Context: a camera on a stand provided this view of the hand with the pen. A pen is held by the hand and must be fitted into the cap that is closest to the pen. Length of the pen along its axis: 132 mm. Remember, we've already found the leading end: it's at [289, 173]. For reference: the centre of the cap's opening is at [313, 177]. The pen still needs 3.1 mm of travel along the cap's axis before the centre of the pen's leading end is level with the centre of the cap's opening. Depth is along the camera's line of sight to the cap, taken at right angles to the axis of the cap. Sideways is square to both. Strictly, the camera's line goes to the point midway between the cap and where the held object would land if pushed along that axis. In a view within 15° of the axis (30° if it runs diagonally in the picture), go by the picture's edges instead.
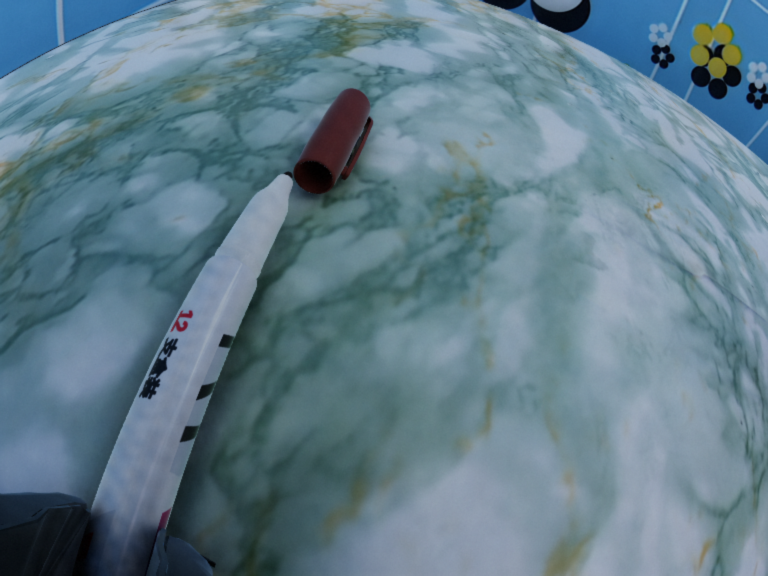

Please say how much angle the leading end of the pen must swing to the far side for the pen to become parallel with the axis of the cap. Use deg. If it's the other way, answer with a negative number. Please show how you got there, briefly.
If it were straight, the pen would be seen about 42° from end-on
It's seen about 39° from end-on
Its back end leans 42 - 39 = 3° to the near side, so its leading end points to the far side
=> -3

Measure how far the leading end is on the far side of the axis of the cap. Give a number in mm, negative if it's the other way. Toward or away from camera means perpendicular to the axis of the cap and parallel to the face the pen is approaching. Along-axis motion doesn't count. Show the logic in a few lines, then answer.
Leading end at [289, 173], cap at [313, 177]
Gap along the axis ≈ 3.1 mm
Pushed straight in, it lands at [294, 165]
Its miss has a component of 1.0 px to the near side
Scale that way ≈ 3.17 px/mm
Offset = 1.0 / 3.17 = 0.3 mm
=> -0.3

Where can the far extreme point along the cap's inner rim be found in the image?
[306, 189]

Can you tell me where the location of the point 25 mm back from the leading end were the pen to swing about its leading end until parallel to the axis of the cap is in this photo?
[246, 249]
